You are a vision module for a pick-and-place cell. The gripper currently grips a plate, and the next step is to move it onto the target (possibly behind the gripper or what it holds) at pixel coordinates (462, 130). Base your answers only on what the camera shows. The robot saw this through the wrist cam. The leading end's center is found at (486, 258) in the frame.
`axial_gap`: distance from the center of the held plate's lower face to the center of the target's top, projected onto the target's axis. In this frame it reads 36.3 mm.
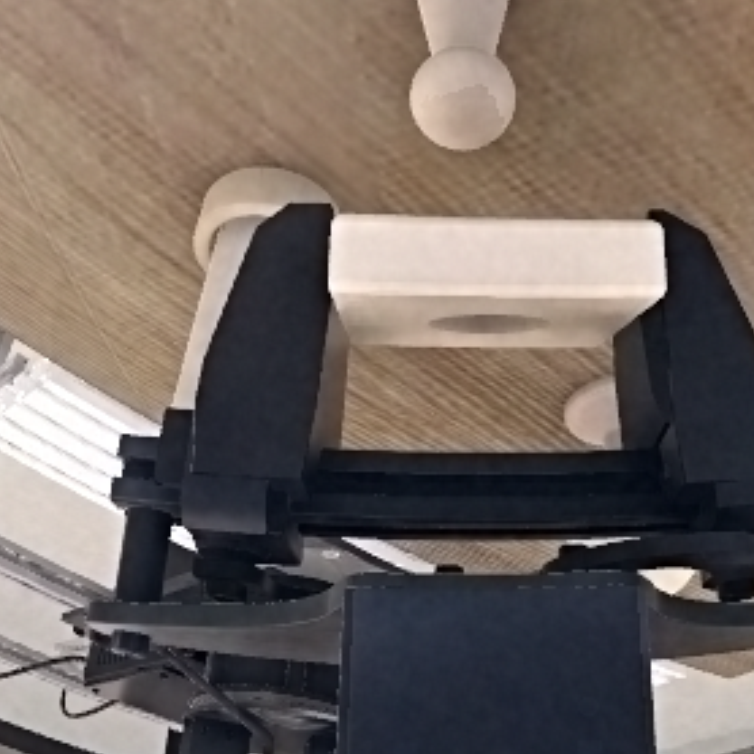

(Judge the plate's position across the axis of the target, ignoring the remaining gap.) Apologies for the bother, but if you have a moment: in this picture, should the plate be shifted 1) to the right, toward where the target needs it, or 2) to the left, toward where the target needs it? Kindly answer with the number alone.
2
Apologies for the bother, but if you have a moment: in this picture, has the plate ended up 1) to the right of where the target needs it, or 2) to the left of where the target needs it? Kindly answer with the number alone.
1
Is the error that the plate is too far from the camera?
No
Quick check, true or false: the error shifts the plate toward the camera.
True
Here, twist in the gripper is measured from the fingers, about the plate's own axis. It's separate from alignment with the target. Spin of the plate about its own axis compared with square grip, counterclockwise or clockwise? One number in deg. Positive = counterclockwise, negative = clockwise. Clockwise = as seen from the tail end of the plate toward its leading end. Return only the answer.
-2.7
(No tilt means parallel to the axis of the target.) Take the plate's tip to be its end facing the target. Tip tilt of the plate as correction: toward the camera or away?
As correction, the tip should be tilted 29.2° away from the camera.
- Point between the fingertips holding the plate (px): (483, 244)
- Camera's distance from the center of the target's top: 17.1 cm
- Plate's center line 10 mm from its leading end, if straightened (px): (488, 309)
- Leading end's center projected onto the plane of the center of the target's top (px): (483, 109)
